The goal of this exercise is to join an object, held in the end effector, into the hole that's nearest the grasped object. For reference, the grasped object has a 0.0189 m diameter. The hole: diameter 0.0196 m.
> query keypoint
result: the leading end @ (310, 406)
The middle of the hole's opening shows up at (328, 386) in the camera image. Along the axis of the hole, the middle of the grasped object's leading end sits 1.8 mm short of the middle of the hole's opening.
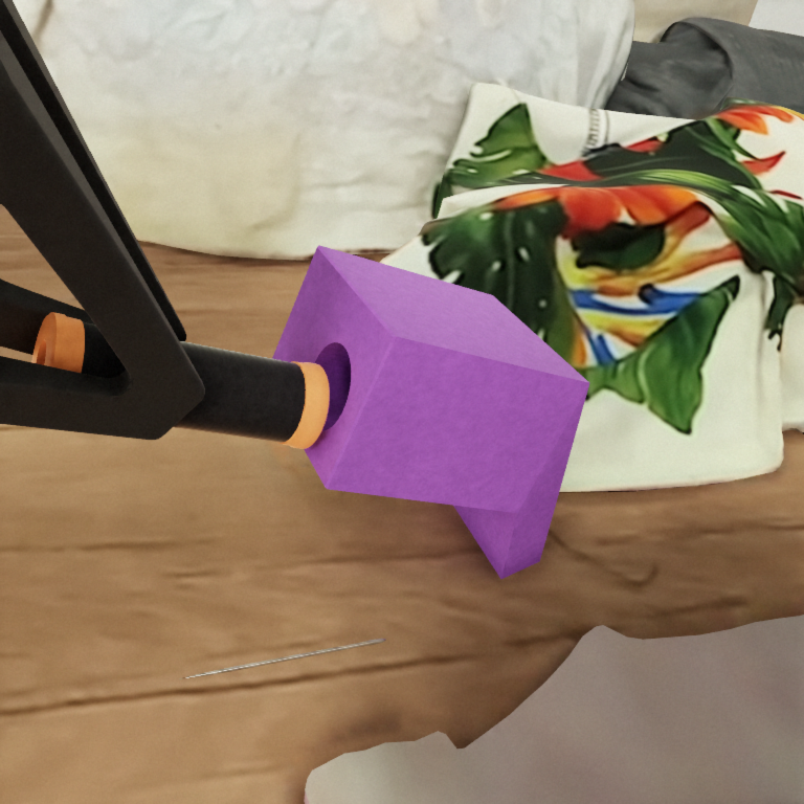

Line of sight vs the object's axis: 64 degrees
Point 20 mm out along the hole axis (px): (243, 370)
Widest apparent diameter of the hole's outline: 90 px
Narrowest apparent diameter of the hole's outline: 42 px
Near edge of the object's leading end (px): (329, 410)
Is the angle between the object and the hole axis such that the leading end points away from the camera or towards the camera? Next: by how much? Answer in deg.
Towards, 1 degree
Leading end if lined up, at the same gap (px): (320, 385)
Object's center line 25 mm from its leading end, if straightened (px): (203, 387)
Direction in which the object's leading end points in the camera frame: [0.84, 0.15, 0.53]
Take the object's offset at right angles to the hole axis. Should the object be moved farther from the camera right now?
No
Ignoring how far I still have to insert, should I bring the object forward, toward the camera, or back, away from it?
I should bring it forward.
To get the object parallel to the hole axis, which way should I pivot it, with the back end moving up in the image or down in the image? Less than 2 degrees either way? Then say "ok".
ok
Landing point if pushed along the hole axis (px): (317, 407)
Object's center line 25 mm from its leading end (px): (202, 388)
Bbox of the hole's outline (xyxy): [306, 342, 350, 430]
